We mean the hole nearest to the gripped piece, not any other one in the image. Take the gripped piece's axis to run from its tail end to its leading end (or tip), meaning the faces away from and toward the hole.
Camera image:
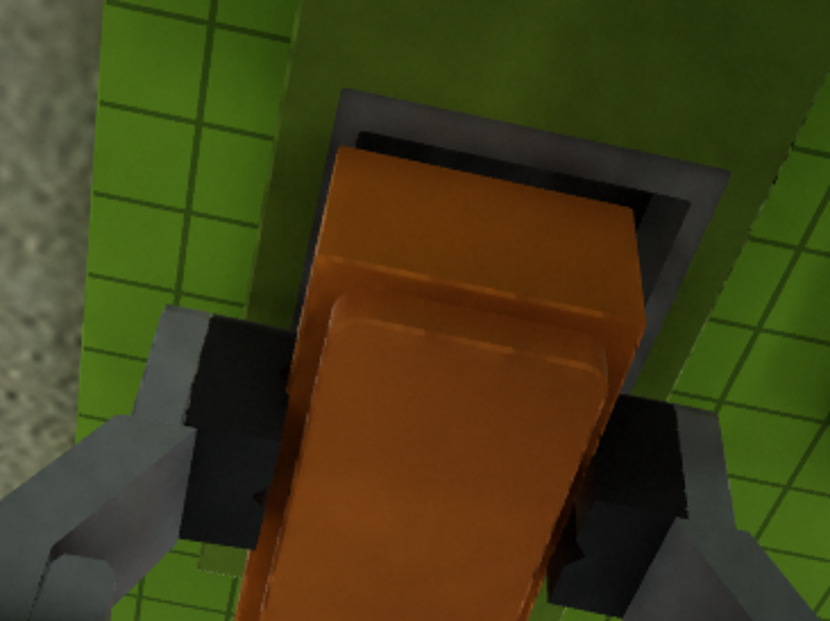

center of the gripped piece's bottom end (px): [422, 394]
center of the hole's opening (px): [456, 375]
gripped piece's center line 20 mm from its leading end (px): [411, 526]
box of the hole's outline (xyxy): [272, 129, 692, 563]
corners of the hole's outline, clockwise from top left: [358, 129], [692, 201], [531, 563], [272, 512]
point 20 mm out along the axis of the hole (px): [445, 512]
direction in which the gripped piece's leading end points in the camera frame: [0.06, -0.54, 0.84]
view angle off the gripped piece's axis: 43 deg
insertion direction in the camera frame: [0.08, -0.63, 0.77]
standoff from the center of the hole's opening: 5.6 mm
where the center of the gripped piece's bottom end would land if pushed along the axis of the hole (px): [426, 359]
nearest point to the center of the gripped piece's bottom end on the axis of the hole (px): [453, 411]

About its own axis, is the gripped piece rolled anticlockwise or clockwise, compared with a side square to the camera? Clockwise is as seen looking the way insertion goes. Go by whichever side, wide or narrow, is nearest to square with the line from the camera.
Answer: clockwise

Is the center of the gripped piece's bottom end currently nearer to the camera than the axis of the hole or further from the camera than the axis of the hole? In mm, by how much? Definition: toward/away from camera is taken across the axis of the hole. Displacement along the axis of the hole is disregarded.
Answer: nearer, 2.3 mm

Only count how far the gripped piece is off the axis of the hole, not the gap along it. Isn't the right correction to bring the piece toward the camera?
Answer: No

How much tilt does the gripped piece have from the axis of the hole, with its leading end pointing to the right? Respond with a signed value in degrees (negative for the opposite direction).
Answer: -1

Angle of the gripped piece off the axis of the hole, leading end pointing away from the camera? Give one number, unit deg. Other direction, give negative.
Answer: 6

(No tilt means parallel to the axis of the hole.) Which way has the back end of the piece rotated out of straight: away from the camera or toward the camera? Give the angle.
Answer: Toward the camera, 6°
